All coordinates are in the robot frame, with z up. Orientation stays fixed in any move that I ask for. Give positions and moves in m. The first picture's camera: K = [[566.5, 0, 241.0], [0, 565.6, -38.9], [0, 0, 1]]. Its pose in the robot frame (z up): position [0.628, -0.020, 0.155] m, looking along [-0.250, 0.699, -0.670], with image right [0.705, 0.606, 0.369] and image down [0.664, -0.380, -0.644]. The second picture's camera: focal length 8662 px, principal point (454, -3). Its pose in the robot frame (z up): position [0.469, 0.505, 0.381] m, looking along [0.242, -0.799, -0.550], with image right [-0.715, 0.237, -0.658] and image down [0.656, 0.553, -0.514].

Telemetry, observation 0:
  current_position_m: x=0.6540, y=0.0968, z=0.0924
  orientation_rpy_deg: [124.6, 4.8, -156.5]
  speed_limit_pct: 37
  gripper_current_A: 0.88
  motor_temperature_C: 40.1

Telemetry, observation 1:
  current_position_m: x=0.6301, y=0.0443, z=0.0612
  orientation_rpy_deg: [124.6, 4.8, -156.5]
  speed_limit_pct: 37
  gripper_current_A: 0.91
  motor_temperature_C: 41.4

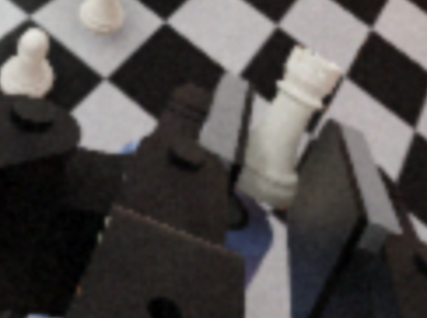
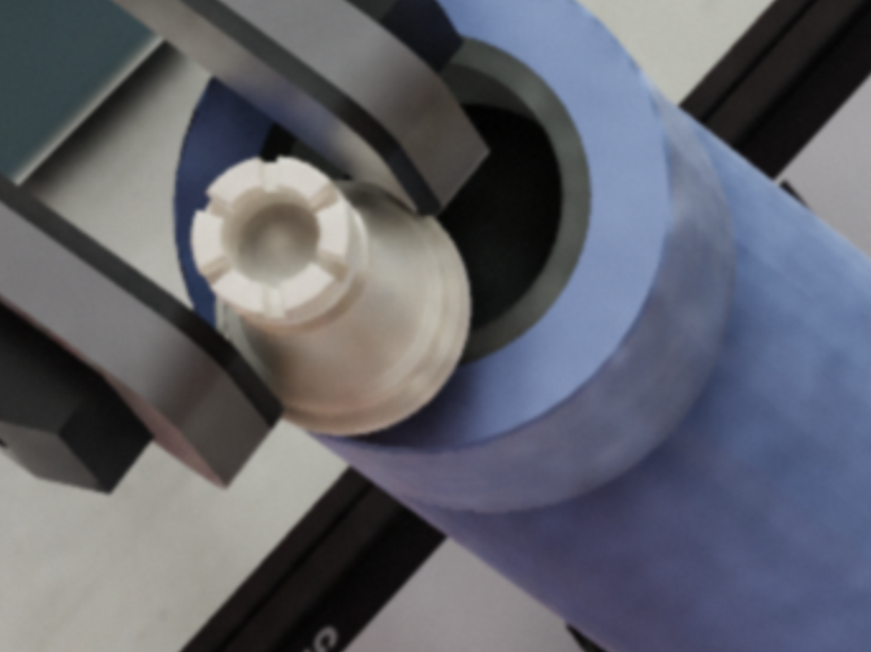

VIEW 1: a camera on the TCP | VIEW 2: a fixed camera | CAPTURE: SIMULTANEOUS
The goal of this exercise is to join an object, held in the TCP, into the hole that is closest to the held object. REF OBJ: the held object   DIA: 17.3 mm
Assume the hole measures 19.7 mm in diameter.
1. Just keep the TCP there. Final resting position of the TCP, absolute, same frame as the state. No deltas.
x=0.6301, y=0.0443, z=0.0612
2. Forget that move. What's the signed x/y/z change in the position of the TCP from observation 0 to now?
x=-0.0239, y=-0.0525, z=-0.0312
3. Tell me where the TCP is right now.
x=0.6301, y=0.0443, z=0.0612
